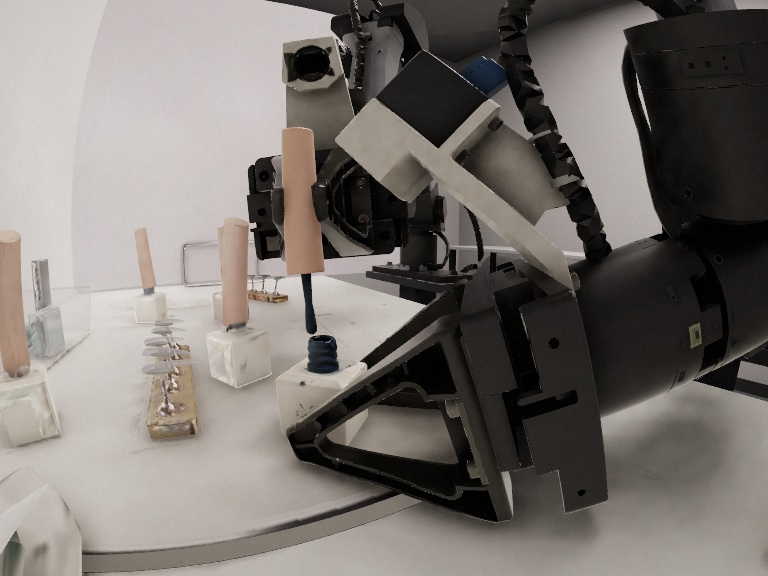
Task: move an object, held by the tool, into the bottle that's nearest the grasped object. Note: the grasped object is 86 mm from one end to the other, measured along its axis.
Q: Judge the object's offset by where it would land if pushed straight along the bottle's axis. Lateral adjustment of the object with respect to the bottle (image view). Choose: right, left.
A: Right

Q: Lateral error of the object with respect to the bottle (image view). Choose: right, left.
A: Left

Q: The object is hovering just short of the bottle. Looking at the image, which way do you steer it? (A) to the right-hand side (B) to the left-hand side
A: A

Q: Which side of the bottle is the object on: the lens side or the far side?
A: the far side

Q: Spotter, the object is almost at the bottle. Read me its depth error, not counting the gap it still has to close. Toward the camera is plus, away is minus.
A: -2 mm

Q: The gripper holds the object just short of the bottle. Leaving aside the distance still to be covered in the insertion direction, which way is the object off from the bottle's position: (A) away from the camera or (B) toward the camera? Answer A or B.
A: A

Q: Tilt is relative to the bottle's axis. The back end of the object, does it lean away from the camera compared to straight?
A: Yes

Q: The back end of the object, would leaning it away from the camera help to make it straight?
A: No

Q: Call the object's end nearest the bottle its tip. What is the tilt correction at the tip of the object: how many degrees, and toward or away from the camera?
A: 5° away from the camera

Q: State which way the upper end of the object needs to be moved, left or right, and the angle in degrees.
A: Right, 4 degrees

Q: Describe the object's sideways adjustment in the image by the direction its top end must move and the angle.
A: Right, 4°
